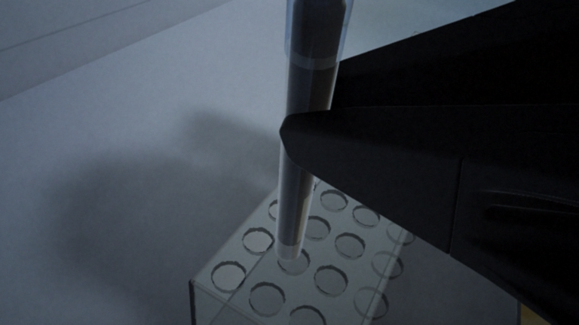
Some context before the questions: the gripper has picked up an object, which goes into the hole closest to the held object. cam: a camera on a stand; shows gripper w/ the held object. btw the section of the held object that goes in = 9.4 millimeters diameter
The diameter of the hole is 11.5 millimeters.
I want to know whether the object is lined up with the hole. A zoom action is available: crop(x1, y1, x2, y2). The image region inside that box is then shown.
crop(220, 150, 370, 300)
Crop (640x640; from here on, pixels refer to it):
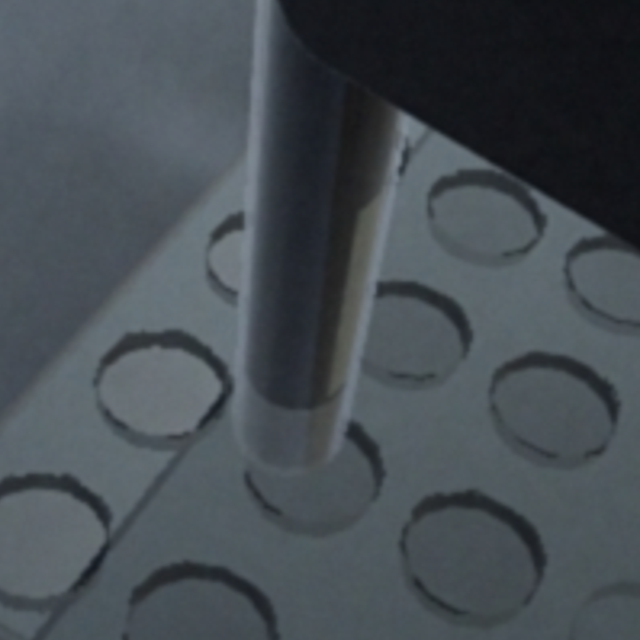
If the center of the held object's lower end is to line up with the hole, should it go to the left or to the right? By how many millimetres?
right, 2.7 mm
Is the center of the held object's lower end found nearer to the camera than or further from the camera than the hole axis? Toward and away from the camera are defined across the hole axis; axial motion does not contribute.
nearer
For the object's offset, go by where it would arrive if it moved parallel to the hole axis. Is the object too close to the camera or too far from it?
Too close
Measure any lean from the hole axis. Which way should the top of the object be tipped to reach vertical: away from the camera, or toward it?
away
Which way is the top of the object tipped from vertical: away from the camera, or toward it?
toward
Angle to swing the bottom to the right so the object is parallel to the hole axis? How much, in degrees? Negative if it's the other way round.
-1
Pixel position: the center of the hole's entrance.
(313, 465)
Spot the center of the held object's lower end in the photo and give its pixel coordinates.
(289, 421)
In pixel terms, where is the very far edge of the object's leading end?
(300, 369)
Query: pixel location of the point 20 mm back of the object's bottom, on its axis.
(303, 312)
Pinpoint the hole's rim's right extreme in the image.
(379, 480)
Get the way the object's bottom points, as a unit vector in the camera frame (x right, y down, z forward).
[-0.05, 0.58, 0.81]
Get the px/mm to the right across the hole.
11.5
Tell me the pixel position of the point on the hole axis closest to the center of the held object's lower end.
(325, 411)
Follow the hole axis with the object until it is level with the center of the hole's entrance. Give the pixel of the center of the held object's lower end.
(278, 475)
